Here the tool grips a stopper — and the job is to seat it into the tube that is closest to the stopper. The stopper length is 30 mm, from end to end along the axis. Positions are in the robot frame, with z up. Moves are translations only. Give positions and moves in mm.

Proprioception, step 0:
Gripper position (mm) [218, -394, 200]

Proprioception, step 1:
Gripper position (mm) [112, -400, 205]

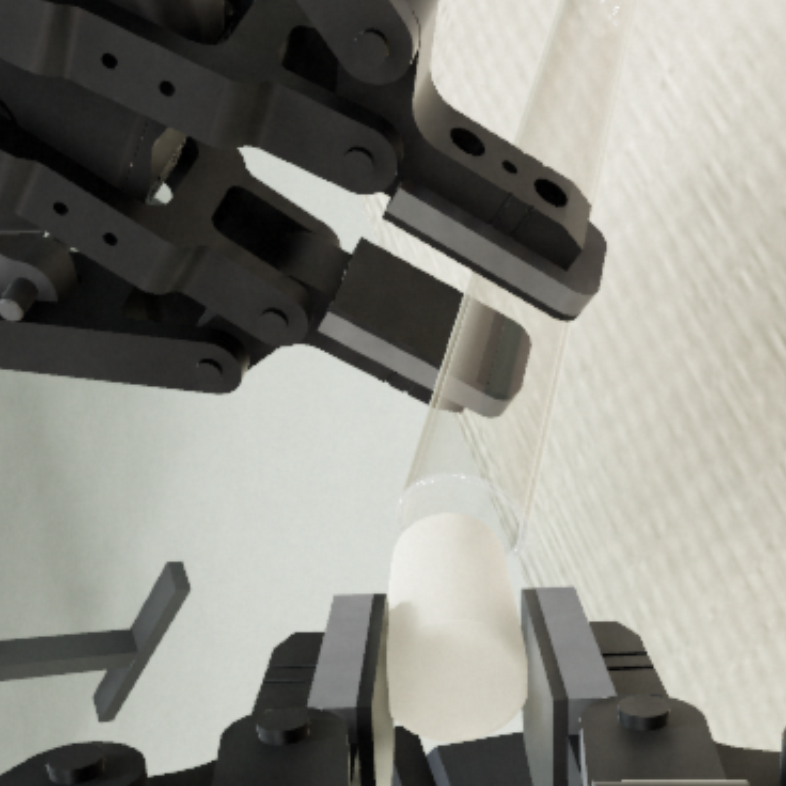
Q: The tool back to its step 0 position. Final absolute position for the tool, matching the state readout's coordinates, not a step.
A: [218, -394, 200]
